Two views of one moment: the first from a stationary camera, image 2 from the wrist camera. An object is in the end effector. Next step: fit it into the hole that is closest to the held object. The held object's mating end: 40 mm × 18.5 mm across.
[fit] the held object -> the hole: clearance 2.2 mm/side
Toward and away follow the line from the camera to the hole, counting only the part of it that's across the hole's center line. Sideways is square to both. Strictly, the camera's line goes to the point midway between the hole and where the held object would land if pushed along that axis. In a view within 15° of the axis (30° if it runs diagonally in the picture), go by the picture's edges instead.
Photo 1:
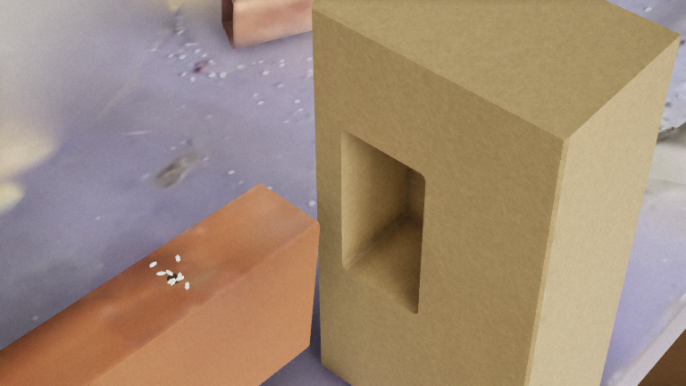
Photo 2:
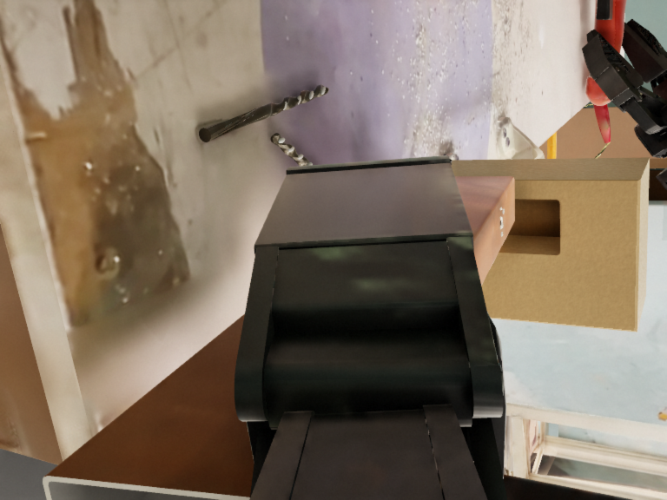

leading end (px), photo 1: [284, 267]
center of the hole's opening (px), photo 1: [380, 225]
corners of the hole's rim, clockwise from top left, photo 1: [340, 127], [425, 176], [417, 316], [342, 267]
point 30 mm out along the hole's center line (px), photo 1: [288, 304]
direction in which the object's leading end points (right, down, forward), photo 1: [0.66, -0.46, 0.60]
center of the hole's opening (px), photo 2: [503, 226]
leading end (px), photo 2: [462, 199]
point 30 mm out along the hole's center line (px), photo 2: [482, 249]
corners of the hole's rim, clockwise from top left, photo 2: [449, 198], [559, 199], [560, 255], [452, 250]
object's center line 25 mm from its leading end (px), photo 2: [447, 217]
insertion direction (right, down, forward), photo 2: [0.46, -0.32, 0.83]
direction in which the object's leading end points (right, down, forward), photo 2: [0.37, -0.31, 0.88]
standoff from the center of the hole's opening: 1.56 cm
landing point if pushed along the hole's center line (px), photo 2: [473, 189]
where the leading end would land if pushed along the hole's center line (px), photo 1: [329, 229]
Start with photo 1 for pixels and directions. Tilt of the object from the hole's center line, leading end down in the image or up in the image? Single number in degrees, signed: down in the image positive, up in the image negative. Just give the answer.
+4
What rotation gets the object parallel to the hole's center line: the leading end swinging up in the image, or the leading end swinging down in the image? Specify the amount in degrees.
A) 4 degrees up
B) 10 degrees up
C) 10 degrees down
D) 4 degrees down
A
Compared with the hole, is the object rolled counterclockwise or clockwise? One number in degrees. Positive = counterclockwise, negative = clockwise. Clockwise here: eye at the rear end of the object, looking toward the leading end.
-1
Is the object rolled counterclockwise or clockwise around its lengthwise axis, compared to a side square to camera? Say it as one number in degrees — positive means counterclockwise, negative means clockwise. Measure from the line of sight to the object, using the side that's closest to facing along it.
+33
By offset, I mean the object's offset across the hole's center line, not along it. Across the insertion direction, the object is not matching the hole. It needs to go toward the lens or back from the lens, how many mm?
Toward the lens, 17.8 mm.
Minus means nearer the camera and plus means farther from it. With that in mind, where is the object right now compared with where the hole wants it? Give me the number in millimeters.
+17.8 mm
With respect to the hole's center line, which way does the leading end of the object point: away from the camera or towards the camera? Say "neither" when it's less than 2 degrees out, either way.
away
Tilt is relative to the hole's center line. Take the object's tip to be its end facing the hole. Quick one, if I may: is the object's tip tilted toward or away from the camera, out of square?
Away
